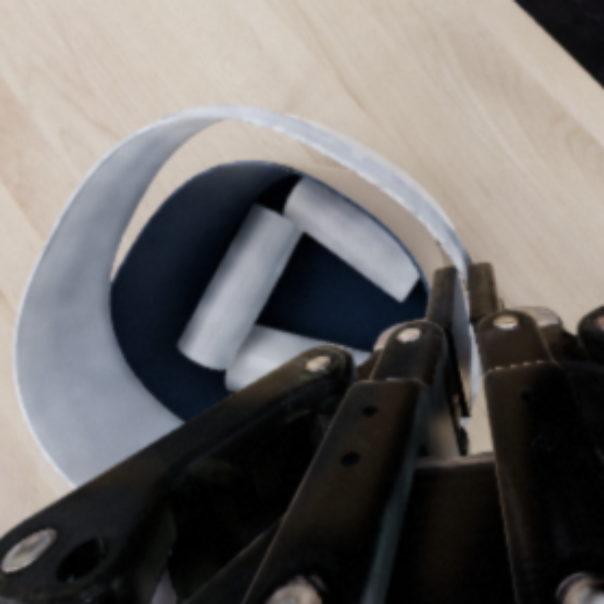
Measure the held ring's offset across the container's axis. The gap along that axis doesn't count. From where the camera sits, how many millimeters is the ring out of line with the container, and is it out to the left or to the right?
15.0 mm, to the right
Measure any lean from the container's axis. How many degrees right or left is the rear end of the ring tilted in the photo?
3° right.
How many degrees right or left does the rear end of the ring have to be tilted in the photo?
3° left.
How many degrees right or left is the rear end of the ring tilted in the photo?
3° right.
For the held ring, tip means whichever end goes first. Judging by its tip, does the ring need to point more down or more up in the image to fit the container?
down
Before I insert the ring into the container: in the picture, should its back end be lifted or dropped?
Lifted
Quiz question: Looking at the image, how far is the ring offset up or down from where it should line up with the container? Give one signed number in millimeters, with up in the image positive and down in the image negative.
+20.9 mm
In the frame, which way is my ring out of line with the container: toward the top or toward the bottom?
top
